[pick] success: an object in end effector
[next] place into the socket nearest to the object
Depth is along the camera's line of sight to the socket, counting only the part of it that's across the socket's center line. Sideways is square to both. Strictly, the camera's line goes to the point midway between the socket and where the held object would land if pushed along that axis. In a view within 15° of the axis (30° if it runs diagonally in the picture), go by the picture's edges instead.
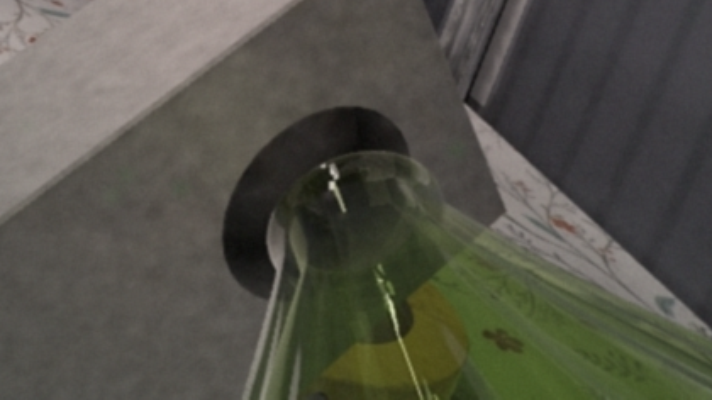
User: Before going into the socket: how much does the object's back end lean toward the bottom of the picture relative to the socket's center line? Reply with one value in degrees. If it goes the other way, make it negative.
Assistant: 18
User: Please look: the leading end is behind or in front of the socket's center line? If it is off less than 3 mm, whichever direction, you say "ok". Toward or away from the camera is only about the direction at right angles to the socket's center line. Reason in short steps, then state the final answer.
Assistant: Leading end at [354, 219], socket at [322, 206]
Gap along the axis ≈ 13.5 mm
Pushed straight in, it lands at [312, 180]
Its miss has a component of 25.3 px toward the viewer
Scale that way ≈ 3.9 px/mm
Offset = 25.3 / 3.9 = 6.5 mm
Answer: In front
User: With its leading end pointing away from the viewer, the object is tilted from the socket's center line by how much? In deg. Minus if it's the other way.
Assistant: 5
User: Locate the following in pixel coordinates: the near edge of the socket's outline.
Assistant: [261, 149]
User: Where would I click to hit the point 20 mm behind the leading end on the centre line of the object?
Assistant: [391, 309]
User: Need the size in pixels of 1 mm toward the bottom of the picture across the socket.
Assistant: 5.5
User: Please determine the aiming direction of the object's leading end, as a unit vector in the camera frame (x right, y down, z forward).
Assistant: [-0.23, -0.50, 0.83]
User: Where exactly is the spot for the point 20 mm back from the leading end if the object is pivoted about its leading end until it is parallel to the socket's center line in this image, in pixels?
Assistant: [427, 287]
